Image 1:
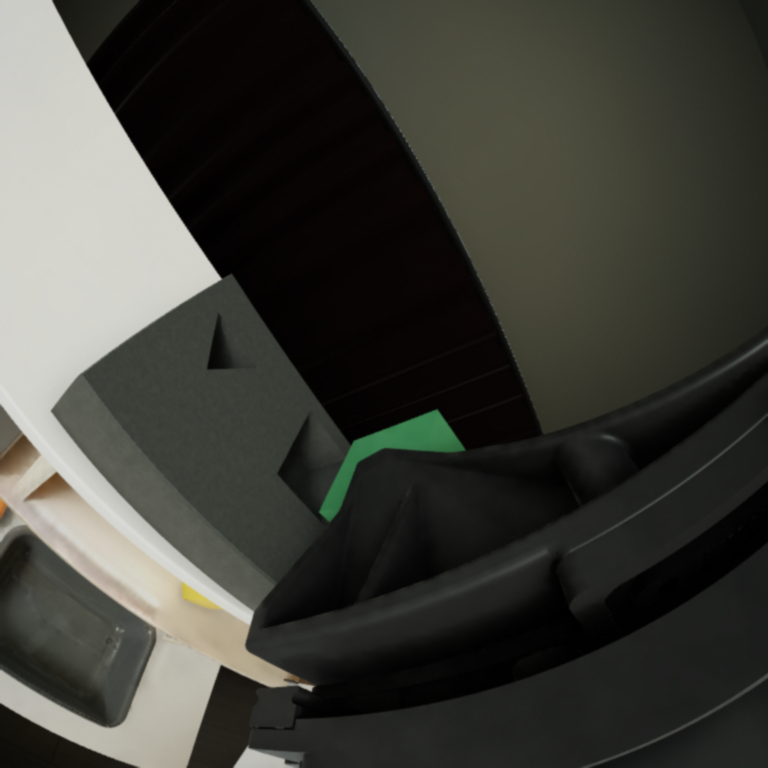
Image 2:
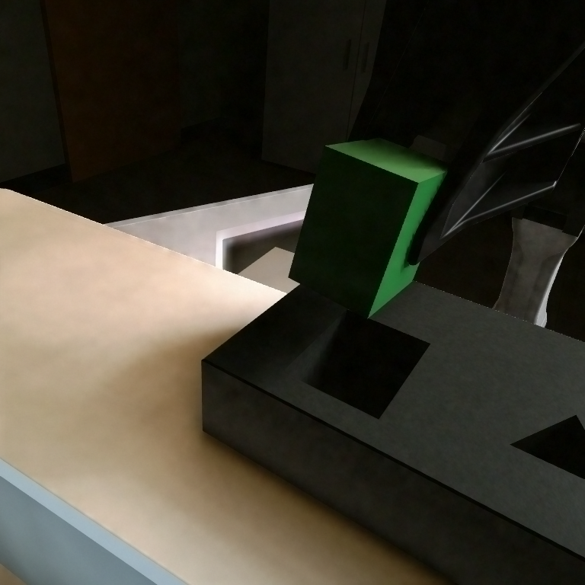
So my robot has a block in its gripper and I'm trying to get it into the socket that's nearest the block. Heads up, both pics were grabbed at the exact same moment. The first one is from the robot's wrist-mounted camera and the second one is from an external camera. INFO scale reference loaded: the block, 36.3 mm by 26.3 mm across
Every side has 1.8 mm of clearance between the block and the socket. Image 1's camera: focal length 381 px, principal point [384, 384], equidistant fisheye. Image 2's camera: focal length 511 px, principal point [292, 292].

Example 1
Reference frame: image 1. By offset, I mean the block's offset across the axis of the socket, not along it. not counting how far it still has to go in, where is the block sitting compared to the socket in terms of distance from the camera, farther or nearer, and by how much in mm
nearer, 2.8 mm

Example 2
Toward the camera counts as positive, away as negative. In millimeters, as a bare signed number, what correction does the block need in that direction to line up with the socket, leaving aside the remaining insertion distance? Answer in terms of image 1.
-2.8

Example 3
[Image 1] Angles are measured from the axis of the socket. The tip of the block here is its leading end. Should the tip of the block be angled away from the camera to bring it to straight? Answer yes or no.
no

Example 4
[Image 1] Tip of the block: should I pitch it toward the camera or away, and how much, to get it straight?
Toward, 10°

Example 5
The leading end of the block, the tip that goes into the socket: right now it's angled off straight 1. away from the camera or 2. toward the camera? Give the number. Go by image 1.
1

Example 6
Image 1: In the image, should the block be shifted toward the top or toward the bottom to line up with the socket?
Toward the top
